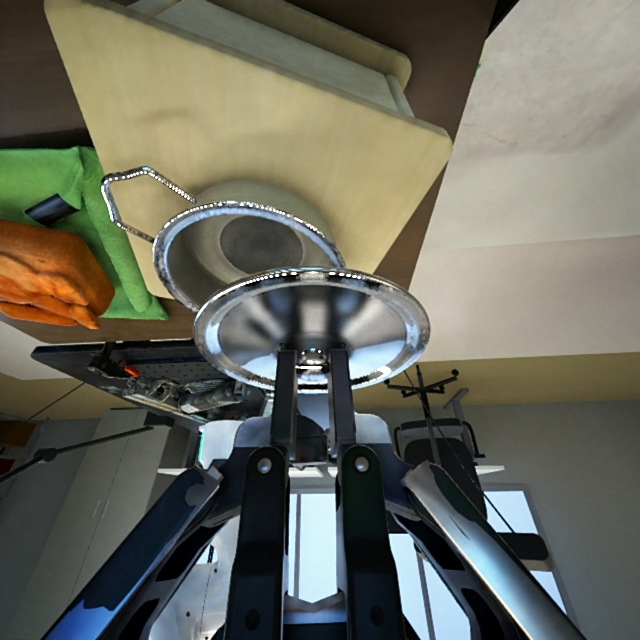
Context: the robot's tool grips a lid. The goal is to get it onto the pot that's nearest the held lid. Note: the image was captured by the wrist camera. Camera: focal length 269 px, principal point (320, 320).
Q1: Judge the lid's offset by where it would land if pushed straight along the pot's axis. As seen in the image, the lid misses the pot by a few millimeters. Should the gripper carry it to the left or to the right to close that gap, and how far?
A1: To the left, 30.0 mm
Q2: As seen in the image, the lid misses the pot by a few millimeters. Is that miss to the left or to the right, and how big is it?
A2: To the right, 30.0 mm
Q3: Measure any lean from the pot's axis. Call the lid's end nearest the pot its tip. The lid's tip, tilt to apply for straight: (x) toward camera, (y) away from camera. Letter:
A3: x
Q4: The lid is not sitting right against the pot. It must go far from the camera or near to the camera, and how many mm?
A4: Far from the camera, by 9.7 mm.
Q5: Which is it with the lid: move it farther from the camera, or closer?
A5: Move it farther from the camera, 9.7 mm.
